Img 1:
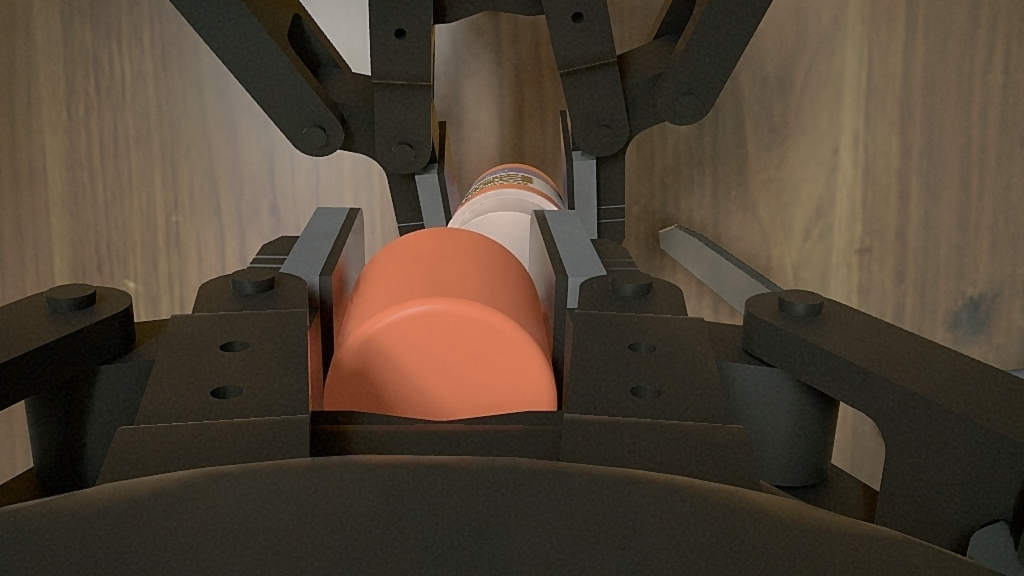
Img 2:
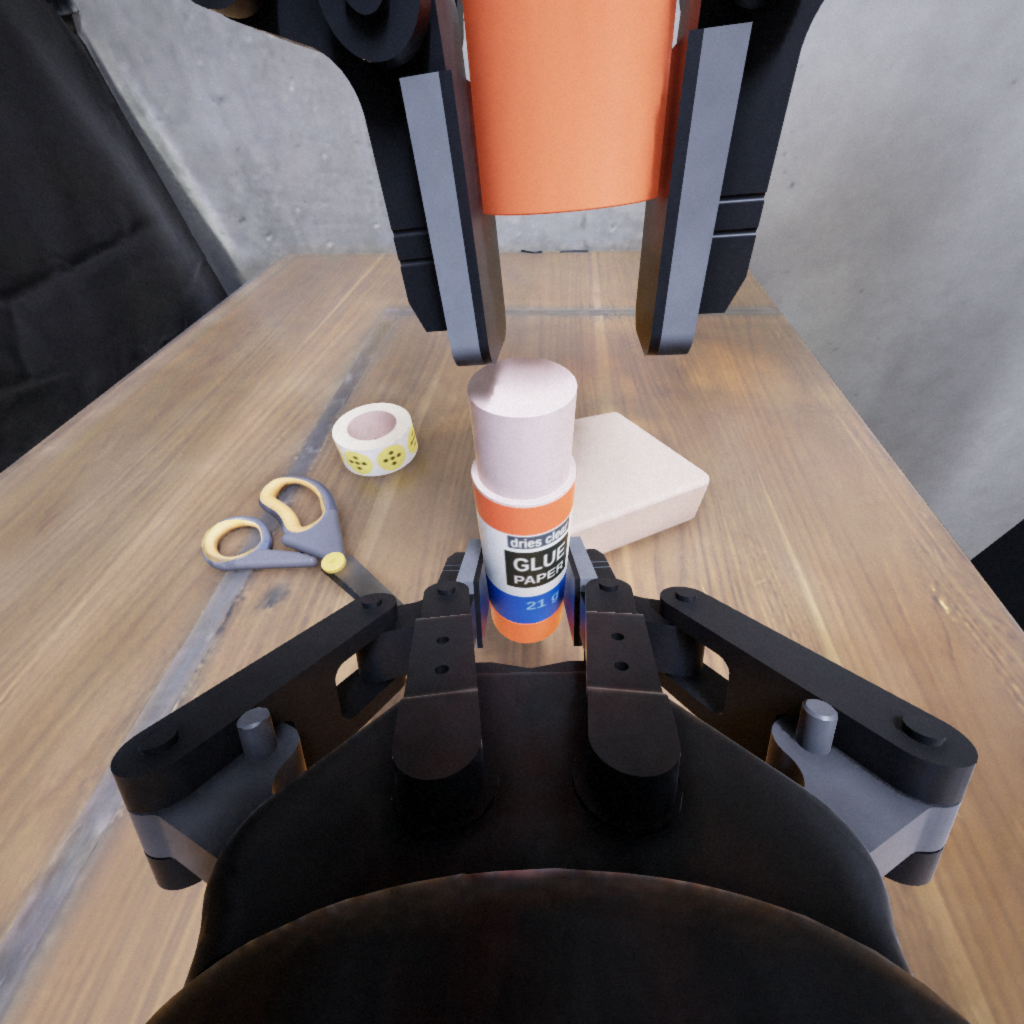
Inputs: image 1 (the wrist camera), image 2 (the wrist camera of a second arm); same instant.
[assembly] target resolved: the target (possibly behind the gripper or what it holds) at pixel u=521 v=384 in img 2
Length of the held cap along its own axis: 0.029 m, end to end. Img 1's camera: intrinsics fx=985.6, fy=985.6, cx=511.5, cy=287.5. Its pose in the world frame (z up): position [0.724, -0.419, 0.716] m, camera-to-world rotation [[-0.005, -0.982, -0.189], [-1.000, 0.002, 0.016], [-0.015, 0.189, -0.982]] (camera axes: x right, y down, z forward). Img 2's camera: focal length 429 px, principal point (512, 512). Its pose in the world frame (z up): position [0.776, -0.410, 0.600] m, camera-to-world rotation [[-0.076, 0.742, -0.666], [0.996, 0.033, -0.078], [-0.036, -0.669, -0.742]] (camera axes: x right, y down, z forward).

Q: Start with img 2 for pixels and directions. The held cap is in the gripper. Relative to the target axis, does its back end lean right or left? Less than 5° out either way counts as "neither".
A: neither
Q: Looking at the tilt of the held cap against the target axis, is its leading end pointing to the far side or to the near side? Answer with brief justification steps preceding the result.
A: If it were straight, the held cap would be seen about 78° from end-on
It's seen about 86° from end-on
Its back end leans 86 - 78 = 8° to the far side, so its leading end points to the near side
Answer: Near side
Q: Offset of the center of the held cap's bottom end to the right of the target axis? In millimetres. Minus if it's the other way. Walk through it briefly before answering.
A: Leading end at (568, 203), target at (521, 384)
Gap along the axis ≈ 32.4 mm
Pushed straight on, it lands at (558, 385)
Its miss has a component of 36.9 px right
Scale that way ≈ 4.65 px/mm
Offset = 36.9 / 4.65 = 7.9 mm
Answer: 7.9
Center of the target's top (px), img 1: (506, 280)
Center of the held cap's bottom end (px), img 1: (445, 319)
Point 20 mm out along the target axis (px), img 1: (503, 303)
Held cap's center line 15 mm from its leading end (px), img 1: (443, 362)
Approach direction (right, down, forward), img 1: [0.02, -0.19, 0.98]
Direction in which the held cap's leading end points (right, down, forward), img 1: [-0.05, -0.33, 0.94]
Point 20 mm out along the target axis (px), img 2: (519, 286)
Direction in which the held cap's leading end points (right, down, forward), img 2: [0.08, 0.77, 0.63]
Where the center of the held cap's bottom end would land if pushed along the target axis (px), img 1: (460, 278)
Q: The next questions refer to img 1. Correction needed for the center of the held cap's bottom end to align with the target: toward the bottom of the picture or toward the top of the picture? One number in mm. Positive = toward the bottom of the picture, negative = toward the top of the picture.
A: 0.3
